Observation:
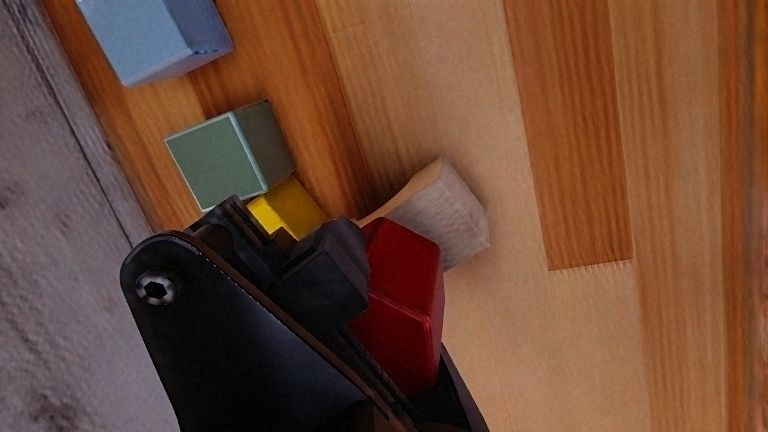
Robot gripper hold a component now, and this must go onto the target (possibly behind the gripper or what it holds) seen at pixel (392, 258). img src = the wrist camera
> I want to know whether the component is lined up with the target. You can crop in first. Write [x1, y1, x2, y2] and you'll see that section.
[200, 82, 550, 432]
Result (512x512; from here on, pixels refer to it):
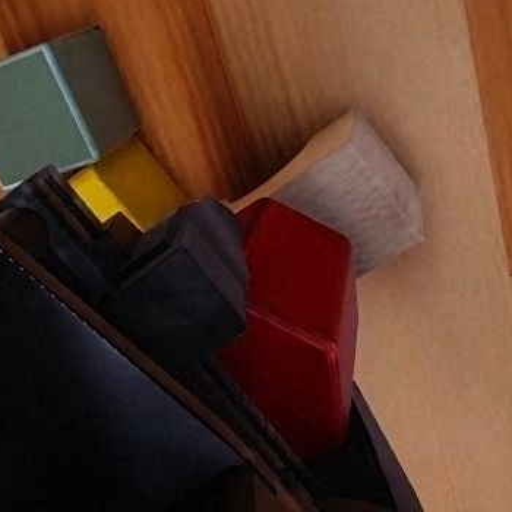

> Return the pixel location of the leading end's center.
(273,280)

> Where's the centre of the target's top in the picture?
(281,258)

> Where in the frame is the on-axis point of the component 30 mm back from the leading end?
(245,359)

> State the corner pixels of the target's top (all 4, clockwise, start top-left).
(151,273), (349,139), (425,241), (224,356)

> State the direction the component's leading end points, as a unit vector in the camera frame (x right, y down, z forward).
[0.18, -0.37, 0.91]

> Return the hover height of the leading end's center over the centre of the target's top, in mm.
7.7 mm

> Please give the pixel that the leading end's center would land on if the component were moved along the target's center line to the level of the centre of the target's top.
(278,264)

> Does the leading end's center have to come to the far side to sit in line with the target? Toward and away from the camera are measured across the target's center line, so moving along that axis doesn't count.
no

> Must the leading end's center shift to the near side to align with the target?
yes
